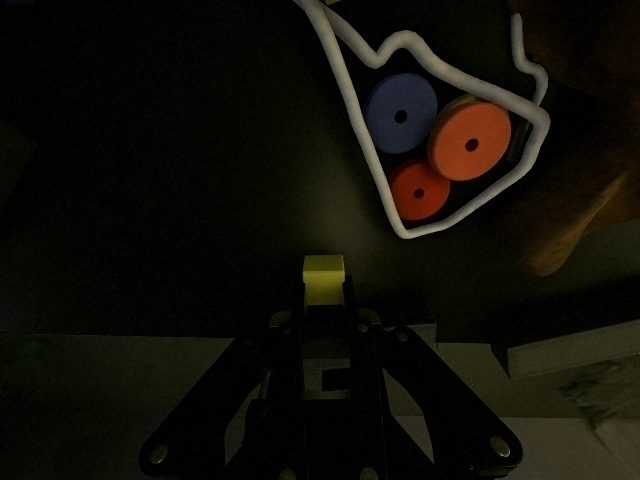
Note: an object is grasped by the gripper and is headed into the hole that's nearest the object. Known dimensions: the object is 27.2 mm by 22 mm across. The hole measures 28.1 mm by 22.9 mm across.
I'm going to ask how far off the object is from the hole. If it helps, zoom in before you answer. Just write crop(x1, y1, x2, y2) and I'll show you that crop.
crop(270, 230, 370, 330)
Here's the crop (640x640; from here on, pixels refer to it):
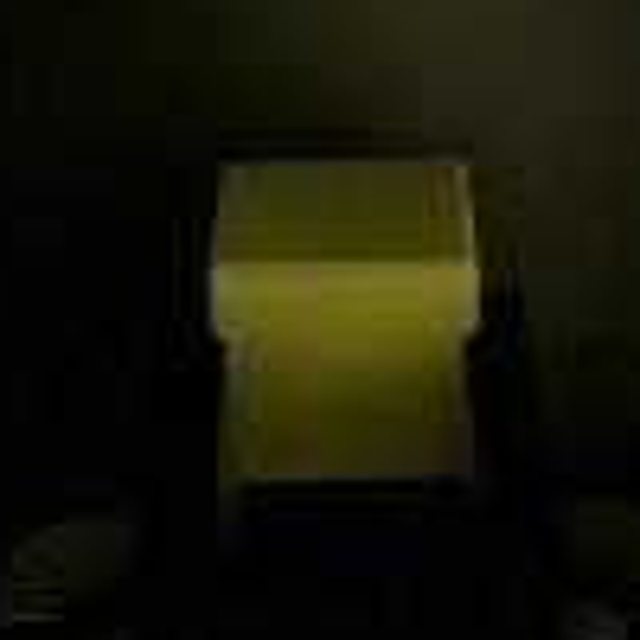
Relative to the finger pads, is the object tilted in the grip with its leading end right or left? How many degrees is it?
0.0°
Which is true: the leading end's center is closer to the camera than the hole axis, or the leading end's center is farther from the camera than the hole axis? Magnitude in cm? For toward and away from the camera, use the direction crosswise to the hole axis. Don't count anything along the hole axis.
0.80 cm farther
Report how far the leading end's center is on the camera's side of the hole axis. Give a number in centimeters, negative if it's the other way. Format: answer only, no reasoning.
-0.80
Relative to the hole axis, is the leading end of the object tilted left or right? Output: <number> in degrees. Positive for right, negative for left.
-0.2
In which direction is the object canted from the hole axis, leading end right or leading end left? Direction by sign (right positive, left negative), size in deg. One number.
-0.2
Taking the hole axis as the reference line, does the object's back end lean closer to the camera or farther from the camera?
Farther
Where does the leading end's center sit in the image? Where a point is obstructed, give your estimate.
(351, 418)
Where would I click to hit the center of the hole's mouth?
(332, 514)
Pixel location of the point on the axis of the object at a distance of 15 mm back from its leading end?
(346, 309)
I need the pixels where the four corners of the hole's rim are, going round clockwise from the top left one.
(214, 441), (453, 436), (466, 597), (198, 602)
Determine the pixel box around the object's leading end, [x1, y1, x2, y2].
[224, 355, 478, 487]
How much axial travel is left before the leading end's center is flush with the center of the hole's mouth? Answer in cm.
0.67 cm
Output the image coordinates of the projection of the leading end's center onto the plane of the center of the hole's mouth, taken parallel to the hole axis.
(352, 460)
